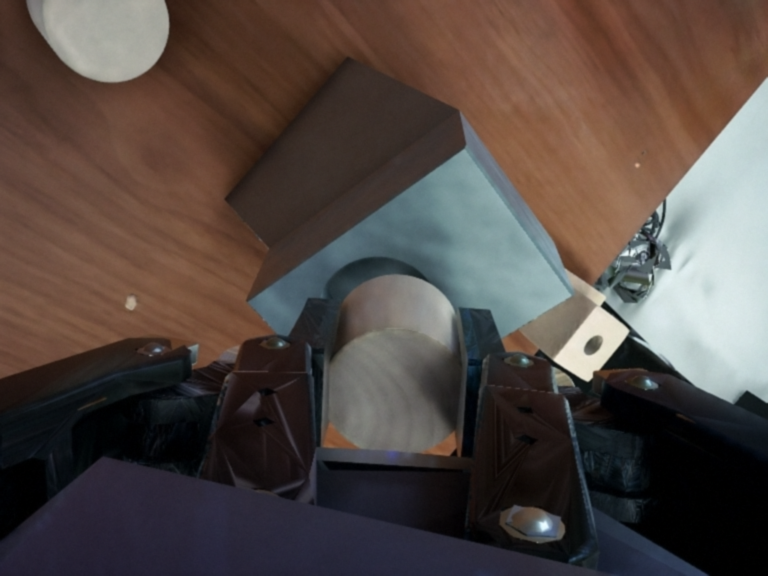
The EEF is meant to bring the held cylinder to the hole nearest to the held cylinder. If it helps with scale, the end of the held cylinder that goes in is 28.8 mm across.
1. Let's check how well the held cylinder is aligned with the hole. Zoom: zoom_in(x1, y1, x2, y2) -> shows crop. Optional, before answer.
zoom_in(280, 180, 570, 470)
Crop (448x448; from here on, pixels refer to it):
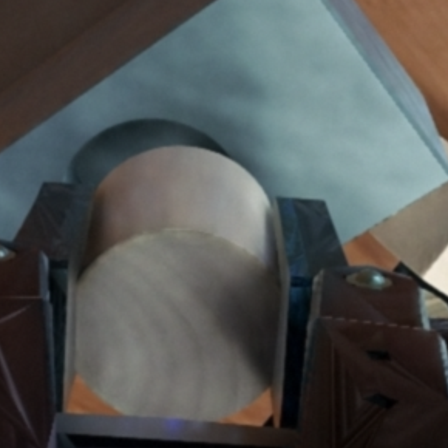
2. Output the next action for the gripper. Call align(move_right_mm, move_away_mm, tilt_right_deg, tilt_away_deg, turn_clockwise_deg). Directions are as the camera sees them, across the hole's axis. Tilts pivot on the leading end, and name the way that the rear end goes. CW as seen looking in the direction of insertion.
align(-4.6, 2.1, 0, 5, 0)
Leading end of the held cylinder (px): (179, 234)
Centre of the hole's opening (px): (152, 201)
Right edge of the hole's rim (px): (244, 209)
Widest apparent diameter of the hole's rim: 184 px
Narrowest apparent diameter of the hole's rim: 159 px
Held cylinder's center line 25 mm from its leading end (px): (175, 314)
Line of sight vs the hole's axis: 28 degrees
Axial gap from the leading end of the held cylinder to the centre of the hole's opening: 13.5 mm
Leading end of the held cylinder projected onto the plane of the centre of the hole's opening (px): (182, 192)
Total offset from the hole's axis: 5.1 mm
